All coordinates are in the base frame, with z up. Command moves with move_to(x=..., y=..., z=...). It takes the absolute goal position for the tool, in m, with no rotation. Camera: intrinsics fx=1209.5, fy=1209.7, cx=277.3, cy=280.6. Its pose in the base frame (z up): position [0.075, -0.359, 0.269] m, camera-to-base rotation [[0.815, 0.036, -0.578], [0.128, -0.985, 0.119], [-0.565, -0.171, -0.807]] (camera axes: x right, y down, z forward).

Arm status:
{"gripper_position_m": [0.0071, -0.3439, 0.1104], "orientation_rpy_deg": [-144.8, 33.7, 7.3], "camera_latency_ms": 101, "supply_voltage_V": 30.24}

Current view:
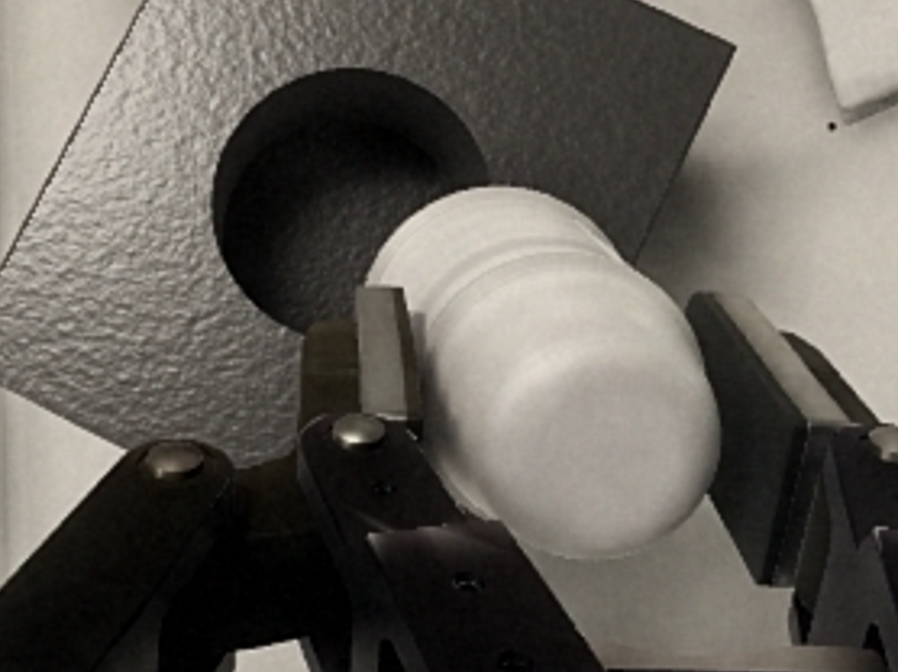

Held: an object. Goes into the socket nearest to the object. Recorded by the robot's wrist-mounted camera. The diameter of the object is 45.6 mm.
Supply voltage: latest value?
30.24 V

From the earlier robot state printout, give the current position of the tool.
[0.0071, -0.3439, 0.1104]

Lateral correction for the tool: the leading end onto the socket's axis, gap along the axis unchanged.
move_to(x=-0.0146, y=-0.3250, z=0.1247)
